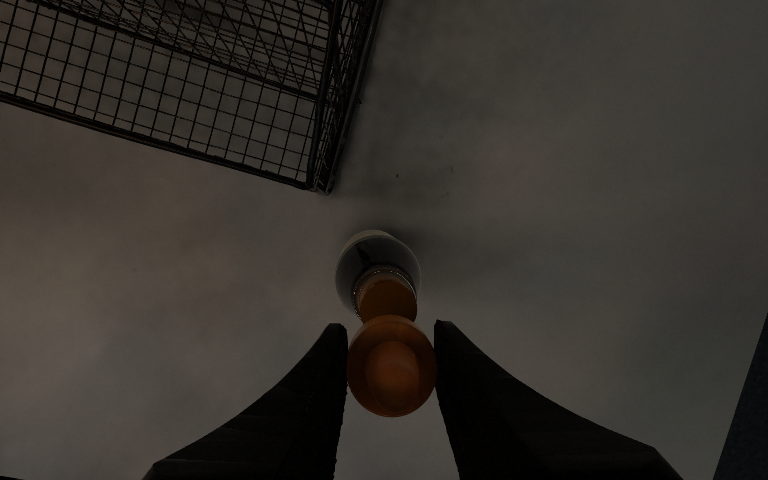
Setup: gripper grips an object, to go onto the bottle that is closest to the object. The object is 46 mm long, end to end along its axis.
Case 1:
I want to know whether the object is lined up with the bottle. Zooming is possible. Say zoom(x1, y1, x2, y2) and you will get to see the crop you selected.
zoom(210, 120, 570, 480)
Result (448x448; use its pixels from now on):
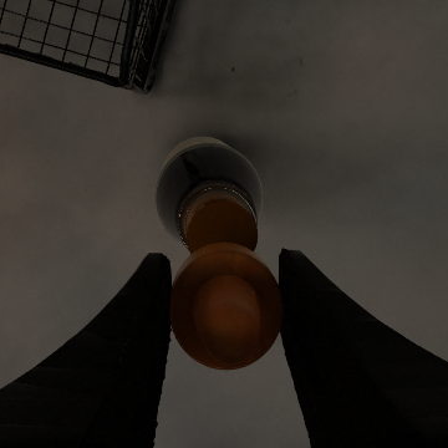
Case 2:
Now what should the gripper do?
Swing the object's rear end 15° further from the camera, pivoting on its leading end. Shift the object 4.8 mm to the right and 11.0 mm nearer to the camera. Then push it straight on.
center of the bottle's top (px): [222, 236]
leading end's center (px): [223, 295]
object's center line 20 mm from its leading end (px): [226, 309]
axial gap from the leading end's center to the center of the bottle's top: 20.9 mm
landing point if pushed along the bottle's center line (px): [217, 269]
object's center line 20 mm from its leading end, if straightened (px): [231, 329]
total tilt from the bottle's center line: 15°
